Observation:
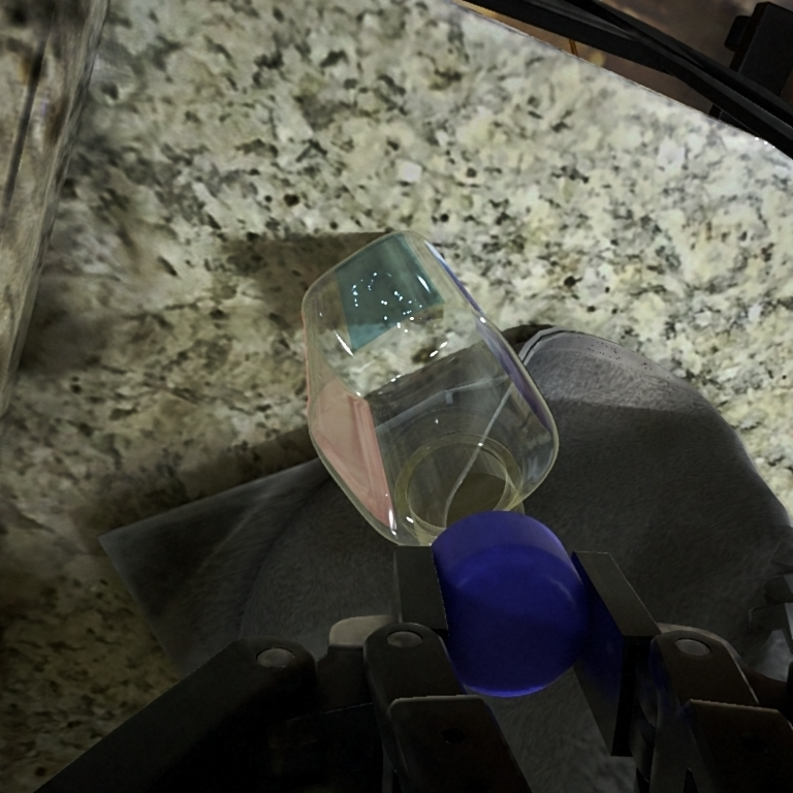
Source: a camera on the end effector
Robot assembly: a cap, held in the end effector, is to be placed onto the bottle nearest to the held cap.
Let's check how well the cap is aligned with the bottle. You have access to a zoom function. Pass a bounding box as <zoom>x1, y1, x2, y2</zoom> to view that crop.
<zoom>350, 390, 610, 650</zoom>
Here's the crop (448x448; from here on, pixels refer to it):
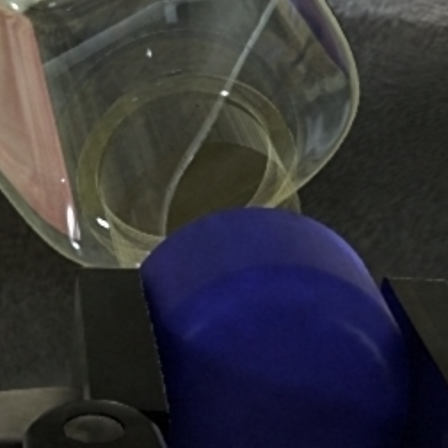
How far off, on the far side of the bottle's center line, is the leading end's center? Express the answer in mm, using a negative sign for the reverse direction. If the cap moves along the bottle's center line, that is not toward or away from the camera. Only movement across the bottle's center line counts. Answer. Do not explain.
+0.5
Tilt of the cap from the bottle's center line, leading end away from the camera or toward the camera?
away
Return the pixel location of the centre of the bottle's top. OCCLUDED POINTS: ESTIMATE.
(207, 227)
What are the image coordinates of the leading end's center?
(248, 329)
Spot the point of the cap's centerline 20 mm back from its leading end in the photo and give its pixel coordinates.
(280, 415)
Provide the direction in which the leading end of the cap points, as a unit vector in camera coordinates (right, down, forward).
[-0.05, -0.24, 0.97]
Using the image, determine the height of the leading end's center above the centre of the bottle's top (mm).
22.9 mm
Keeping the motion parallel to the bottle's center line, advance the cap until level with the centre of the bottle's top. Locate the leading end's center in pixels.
(210, 230)
